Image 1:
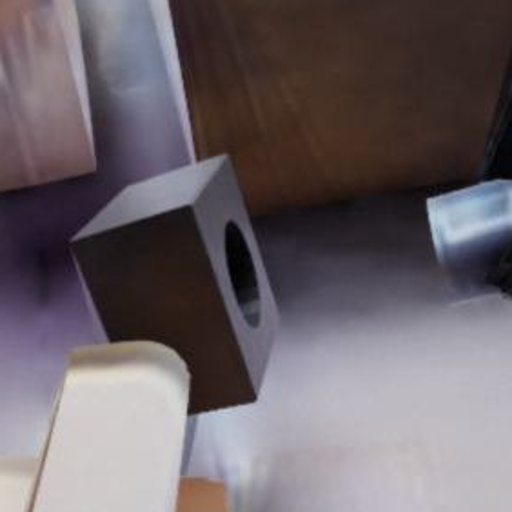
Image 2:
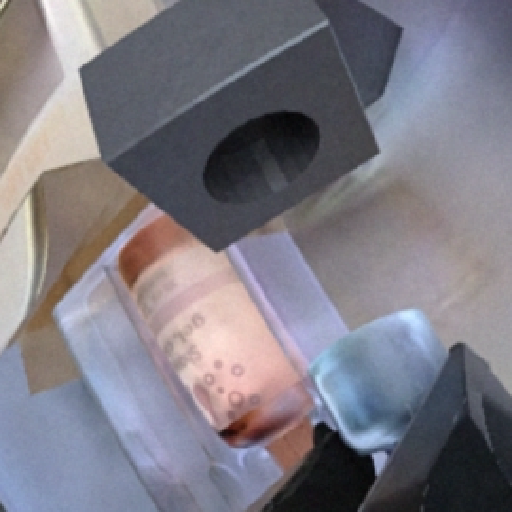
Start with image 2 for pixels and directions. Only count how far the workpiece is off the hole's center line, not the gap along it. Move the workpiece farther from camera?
No
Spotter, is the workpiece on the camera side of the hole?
No
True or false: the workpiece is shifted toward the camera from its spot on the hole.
False
